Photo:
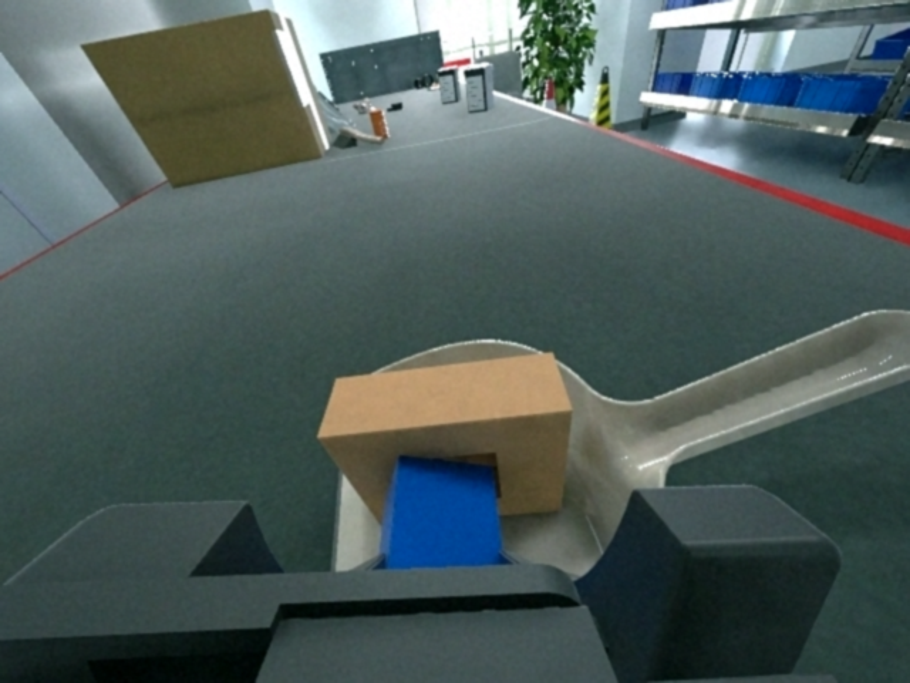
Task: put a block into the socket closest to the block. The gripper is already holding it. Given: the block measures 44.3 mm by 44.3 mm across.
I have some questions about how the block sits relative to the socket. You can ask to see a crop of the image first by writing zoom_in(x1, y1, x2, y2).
zoom_in(310, 400, 560, 650)
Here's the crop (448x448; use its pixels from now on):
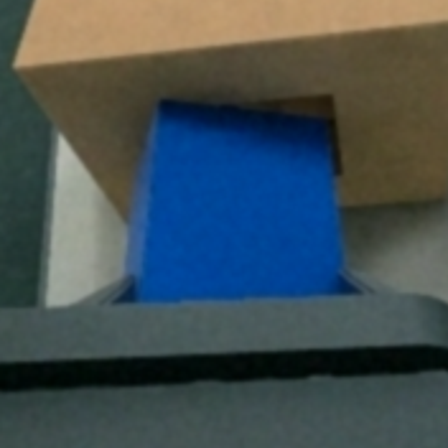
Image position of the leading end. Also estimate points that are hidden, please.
[225, 149]
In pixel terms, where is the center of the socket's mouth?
[257, 145]
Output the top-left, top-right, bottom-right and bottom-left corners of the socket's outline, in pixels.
[157, 111], [332, 93], [343, 175], [195, 188]
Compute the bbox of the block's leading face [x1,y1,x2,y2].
[134, 97, 327, 191]
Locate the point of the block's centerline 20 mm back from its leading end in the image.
[224, 225]
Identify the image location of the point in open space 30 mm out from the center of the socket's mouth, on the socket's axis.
[259, 264]
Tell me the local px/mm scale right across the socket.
3.6
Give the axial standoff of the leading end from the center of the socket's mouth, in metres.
0.0008
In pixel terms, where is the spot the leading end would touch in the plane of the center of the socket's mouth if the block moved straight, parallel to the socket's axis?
[225, 147]
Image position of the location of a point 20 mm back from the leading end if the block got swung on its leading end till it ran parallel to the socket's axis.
[224, 225]
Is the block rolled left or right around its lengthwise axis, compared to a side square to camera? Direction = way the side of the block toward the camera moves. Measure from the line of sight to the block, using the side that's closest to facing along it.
right
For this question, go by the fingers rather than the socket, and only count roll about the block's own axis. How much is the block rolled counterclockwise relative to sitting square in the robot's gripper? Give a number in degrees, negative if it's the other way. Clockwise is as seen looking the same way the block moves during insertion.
-14
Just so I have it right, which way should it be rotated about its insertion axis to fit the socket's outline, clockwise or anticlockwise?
Anticlockwise
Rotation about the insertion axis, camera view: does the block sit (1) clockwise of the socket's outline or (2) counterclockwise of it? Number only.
1
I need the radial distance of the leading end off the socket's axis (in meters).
0.0088
